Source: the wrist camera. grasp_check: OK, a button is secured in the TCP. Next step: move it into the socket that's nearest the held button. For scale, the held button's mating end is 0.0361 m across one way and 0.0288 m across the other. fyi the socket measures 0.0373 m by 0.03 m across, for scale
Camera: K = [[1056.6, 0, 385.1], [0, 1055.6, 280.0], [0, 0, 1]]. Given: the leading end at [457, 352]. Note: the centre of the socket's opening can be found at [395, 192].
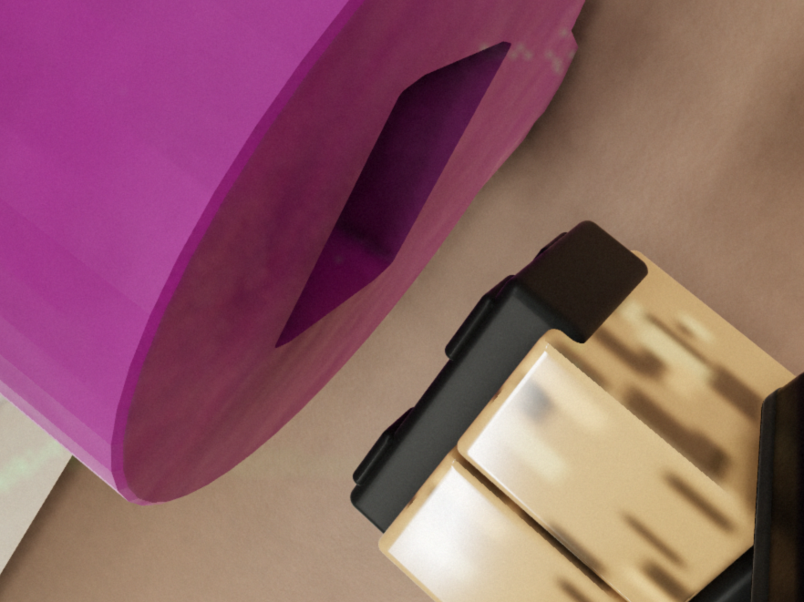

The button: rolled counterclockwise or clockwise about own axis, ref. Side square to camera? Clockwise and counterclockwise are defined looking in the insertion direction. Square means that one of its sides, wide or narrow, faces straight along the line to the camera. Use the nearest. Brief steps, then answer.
Across its leading end, its midline runs from [386, 448] to [542, 238]
Square to the camera, that would run from [355, 471] to [560, 232]
So it's rolled about 34° counterclockwise
Answer: Counterclockwise
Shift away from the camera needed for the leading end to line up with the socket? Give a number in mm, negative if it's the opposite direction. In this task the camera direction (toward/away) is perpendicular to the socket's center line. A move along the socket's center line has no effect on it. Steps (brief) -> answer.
Leading end at [457, 352], socket at [395, 192]
Gap along the axis ≈ 17.0 mm
Pushed straight in, it lands at [339, 265]
Its miss has a component of 3.6 px towards the camera
Scale that way ≈ 2.07 px/mm
Offset = 3.6 / 2.07 = 1.7 mm
Answer: 1.7
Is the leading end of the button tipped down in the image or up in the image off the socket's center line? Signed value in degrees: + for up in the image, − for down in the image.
4
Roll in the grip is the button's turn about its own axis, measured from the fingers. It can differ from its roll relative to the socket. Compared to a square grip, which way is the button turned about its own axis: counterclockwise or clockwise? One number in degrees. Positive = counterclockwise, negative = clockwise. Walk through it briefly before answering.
Across its leading end, its midline runs from [386, 448] to [542, 238]
Square in the fingers, that would run from [386, 447] to [541, 239]
So it's rolled about 1° clockwise
Answer: -1
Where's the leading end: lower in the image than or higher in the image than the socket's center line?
Lower
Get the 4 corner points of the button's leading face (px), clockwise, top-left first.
[497, 273], [580, 209], [429, 409], [336, 494]
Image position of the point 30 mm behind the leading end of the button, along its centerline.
[670, 534]
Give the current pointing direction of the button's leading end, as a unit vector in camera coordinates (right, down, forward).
[-0.74, -0.64, 0.20]
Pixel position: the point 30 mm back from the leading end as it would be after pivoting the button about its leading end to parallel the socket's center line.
[683, 518]
